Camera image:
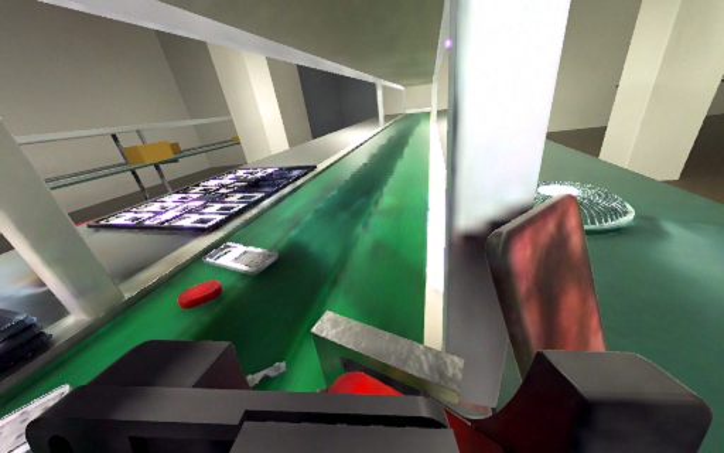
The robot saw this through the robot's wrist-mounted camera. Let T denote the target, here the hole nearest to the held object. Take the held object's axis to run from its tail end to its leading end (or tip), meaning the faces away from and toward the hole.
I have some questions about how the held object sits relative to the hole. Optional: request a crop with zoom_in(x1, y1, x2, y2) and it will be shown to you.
zoom_in(320, 253, 520, 453)
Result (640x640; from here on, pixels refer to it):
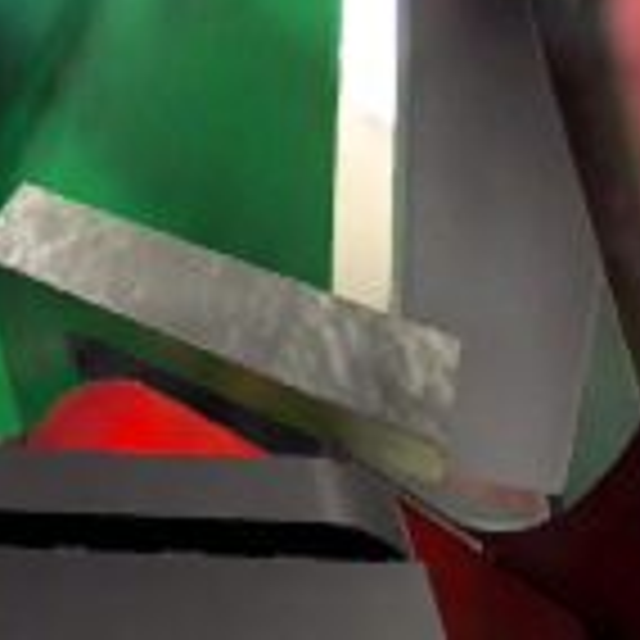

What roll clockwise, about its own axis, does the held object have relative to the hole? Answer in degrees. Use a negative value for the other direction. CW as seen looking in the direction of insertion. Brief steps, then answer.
Across its leading end, its midline runs from (125, 386) to (310, 491)
Matched to the hole, that would run from (125, 393) to (311, 484)
So it's rolled about 8° clockwise
=> +8

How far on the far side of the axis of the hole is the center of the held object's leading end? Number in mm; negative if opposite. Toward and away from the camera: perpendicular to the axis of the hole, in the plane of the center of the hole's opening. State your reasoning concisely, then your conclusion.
Leading end at (213, 436), hole at (190, 405)
Gap along the axis ≈ 8.6 mm
Pushed straight in, it lands at (230, 392)
Its miss has a component of 32.3 px closer to the camera
Scale that way ≈ 2.61 px/mm
Offset = 32.3 / 2.61 = 12.4 mm
=> -12.4

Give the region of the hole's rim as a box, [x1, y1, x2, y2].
[65, 331, 335, 487]

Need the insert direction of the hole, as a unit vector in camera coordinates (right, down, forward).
[0.46, -0.45, 0.77]

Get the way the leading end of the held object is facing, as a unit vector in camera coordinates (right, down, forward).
[0.47, -0.44, 0.77]

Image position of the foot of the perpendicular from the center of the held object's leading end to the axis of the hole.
(172, 446)
